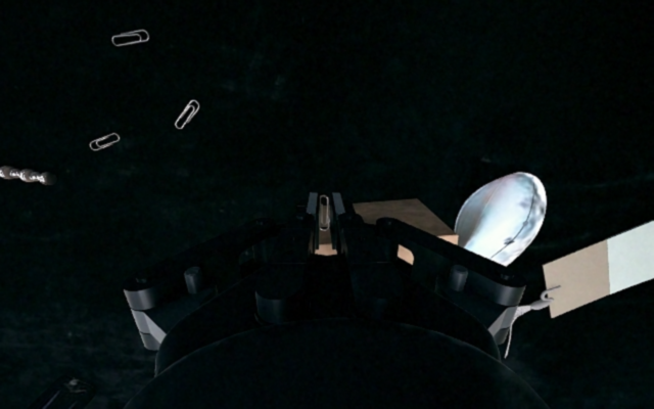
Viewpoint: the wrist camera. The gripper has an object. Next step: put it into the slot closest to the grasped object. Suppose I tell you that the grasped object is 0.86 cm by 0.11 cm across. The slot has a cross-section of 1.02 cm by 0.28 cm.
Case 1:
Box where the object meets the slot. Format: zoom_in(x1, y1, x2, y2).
zoom_in(270, 160, 380, 270)
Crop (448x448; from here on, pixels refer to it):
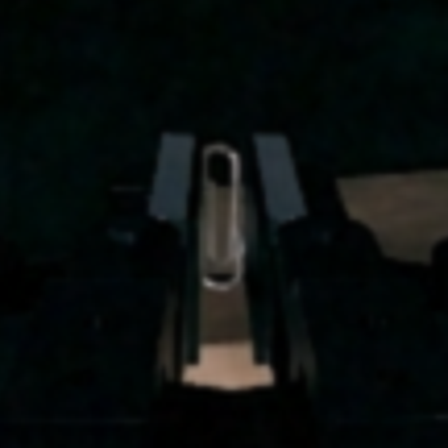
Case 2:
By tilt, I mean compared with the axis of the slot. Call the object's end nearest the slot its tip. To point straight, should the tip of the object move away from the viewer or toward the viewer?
toward
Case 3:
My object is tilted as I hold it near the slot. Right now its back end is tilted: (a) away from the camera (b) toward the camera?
b
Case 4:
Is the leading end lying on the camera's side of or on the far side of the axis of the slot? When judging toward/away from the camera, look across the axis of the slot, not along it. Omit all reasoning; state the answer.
camera's side
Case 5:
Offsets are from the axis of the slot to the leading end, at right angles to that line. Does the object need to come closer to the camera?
No.
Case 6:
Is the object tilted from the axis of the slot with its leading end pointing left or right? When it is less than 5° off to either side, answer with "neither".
left
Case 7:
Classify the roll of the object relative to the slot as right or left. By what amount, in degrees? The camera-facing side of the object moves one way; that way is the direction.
Hard to tell from this view: somewhere between 33° left and 7° right. A closer look or another angle would help.
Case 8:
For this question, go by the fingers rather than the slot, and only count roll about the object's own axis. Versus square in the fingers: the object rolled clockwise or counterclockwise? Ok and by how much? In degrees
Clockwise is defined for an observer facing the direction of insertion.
Can't tell exactly from this view: probably between 46° clockwise and 6° clockwise. I'd look again from closer, or from another side.
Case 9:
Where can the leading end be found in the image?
x=218, y=288
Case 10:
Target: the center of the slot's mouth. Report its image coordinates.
x=221, y=277
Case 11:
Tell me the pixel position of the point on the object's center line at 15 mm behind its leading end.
x=221, y=217
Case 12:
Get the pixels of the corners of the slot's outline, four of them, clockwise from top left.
x=194, y=276, x=249, y=272, x=249, y=278, x=193, y=282
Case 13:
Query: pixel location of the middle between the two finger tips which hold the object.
x=223, y=207
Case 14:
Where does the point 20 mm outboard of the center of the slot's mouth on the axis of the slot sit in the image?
x=212, y=176
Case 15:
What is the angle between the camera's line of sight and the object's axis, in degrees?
53
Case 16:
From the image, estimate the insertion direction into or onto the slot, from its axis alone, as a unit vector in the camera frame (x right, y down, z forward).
[0.08, 0.94, 0.34]
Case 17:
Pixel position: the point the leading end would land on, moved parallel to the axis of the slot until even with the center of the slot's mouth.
x=218, y=295
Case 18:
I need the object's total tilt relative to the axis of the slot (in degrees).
13
